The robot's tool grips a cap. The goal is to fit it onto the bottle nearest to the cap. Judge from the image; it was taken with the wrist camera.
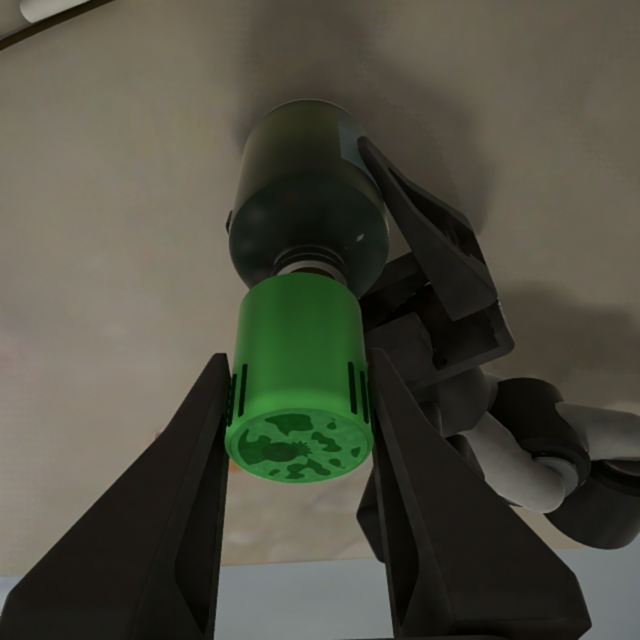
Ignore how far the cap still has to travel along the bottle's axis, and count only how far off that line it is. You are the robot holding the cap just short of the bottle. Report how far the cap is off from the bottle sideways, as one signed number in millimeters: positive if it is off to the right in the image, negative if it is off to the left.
-3 mm

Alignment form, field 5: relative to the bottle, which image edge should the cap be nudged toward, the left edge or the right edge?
Right edge

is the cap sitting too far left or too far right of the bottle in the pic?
too far left

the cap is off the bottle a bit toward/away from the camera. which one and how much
toward, 9 mm

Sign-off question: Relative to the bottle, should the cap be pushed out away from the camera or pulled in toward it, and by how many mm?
Out away from the camera, 9 mm

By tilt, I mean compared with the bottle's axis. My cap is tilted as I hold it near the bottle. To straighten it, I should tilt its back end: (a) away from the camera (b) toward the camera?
b

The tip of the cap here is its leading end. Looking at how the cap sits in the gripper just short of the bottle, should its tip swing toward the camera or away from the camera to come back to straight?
Its tip should swing 5° away from the camera.
